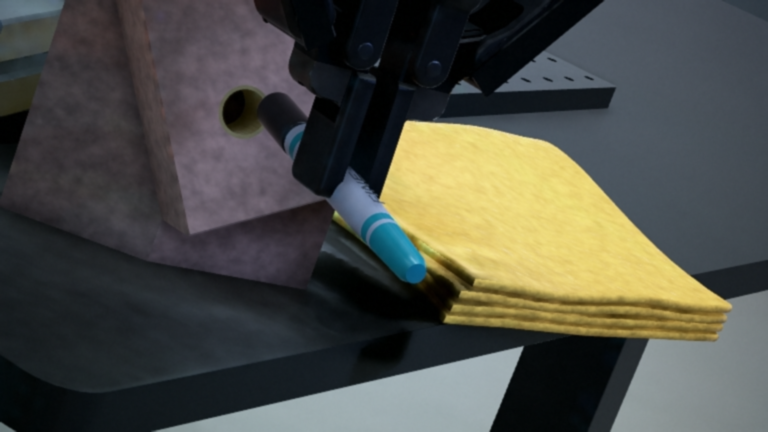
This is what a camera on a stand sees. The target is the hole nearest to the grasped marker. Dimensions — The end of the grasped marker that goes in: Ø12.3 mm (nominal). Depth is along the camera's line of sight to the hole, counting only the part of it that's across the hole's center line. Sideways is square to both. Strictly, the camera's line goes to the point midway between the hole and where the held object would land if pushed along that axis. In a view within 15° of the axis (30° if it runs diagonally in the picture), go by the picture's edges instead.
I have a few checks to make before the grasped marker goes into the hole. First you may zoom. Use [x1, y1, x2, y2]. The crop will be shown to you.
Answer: [180, 30, 320, 170]
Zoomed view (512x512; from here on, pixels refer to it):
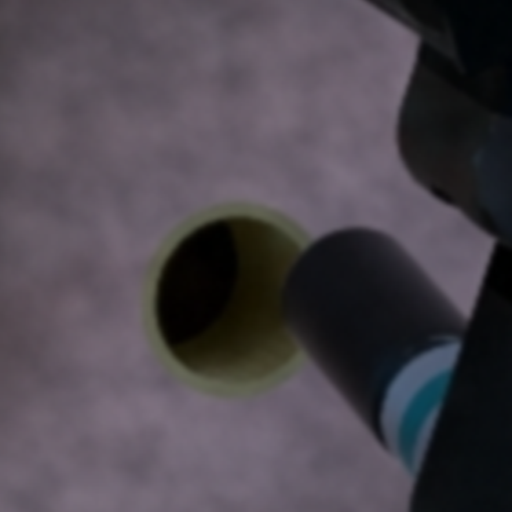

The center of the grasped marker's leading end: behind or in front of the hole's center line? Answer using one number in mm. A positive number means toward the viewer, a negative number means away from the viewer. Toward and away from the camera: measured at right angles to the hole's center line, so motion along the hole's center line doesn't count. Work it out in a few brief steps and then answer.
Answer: Leading end at (343, 286), hole at (236, 300)
Gap along the axis ≈ 22.0 mm
Pushed straight in, it lands at (264, 253)
Its miss has a component of 8.0 px away from the viewer
Scale that way ≈ 10.79 px/mm
Offset = 8.0 / 10.79 = 0.7 mm
=> -0.7

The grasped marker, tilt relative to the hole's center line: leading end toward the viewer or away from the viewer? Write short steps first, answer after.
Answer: Leading end at (343, 286)
20 mm back along its center line: (424, 380)
If it were straight, that would be at (418, 318)
The difference has a component of 33.0 px away from the viewer
At about 11.28 px/mm, that's 33.0 / 11.28 = 2.9 mm
Its back end leans asin(2.9 / 20) = 8° that way, so its leading end points toward the viewer
=> Toward

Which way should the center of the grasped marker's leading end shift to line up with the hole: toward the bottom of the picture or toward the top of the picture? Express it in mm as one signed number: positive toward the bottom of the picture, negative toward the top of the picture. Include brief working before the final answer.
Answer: Leading end at (343, 286), hole at (236, 300)
Gap along the axis ≈ 22.0 mm
Pushed straight in, it lands at (264, 253)
Its miss has a component of 54.1 px toward the top of the picture
Scale that way ≈ 11.4 px/mm
Offset = 54.1 / 11.4 = 4.7 mm
=> 4.7
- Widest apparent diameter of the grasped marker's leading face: 143 px
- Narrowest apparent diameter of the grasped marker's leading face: 122 px
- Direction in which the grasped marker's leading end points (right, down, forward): [-0.38, -0.43, 0.82]
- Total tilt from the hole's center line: 16 degrees
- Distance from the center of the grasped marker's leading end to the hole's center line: 4.8 mm
